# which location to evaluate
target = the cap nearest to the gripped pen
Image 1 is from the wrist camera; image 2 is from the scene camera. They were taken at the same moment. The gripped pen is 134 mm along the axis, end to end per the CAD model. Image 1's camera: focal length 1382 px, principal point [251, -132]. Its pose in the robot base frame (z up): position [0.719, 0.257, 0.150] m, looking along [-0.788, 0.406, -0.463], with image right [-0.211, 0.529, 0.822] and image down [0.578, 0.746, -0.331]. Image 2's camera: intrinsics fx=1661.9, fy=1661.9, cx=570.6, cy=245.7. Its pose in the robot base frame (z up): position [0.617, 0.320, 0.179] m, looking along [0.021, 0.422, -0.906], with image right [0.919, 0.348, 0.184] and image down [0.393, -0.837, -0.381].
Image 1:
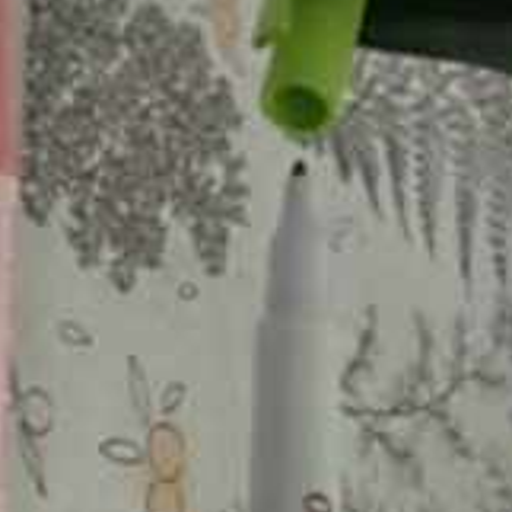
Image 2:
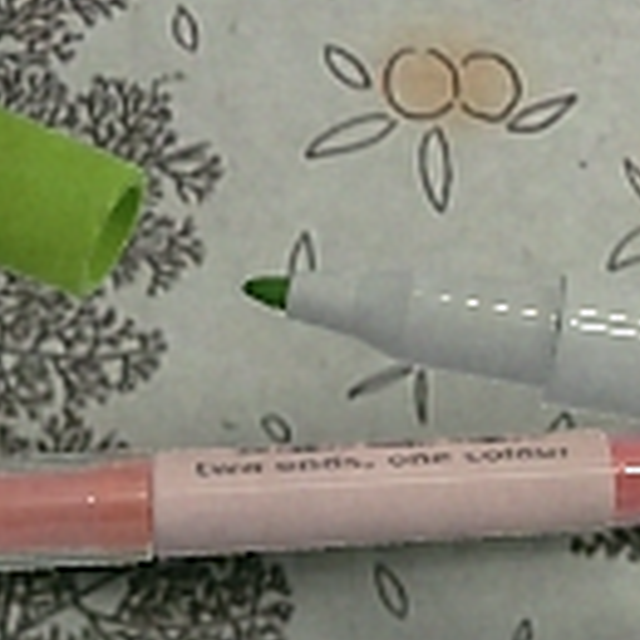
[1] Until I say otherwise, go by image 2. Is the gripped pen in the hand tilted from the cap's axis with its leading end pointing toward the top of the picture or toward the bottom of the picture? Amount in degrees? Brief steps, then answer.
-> Leading end at [242, 286]
20 mm back along its center line: [505, 331]
If it were straight, that would be at [487, 391]
The difference has a component of 62.1 px toward the top of the picture
At about 13.29 px/mm, that's 62.1 / 13.29 = 4.7 mm
Its back end leans asin(4.7 / 20) = 14° that way, so its leading end points toward the bottom of the picture
Answer: 14° down
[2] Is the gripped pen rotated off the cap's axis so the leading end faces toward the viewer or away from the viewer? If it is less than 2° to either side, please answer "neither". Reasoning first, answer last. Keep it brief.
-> If it were straight, the gripped pen would be seen about 82° from end-on
It's seen about 83° from end-on
Its back end leans 83 - 82 = 1° away from the viewer, so its leading end points toward the viewer
Answer: neither
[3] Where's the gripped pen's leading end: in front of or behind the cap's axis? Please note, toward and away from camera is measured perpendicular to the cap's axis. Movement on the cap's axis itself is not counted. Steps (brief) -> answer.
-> Image 2: leading end at [242, 286], cap at [112, 234]
Image 1: leading end at [299, 158], cap at [297, 107]
Let g be the gap along the axis, d the offset away from image 2's camera, and s the offset downward in image 2
s ≈ -0.2 mm
In image 2 it looks 10.1 mm out along the axis: 0.97 g + 0.23 d = 10.1
In image 1 it looks 1.8 mm across the axis (right is positive): -0.48 d - 0.87 s = 1.8
Solving: g = 11.2 mm, d = -3.4 mm
Answer: in front
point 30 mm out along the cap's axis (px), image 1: [251, 287]
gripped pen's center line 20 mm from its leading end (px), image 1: [297, 303]
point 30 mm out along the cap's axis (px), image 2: [472, 387]
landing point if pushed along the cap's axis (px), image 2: [104, 227]
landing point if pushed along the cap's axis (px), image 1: [314, 97]
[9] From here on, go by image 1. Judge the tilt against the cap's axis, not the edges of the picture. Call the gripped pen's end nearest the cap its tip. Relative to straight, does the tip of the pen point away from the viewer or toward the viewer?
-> toward
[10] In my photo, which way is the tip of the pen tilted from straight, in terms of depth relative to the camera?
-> Toward the camera
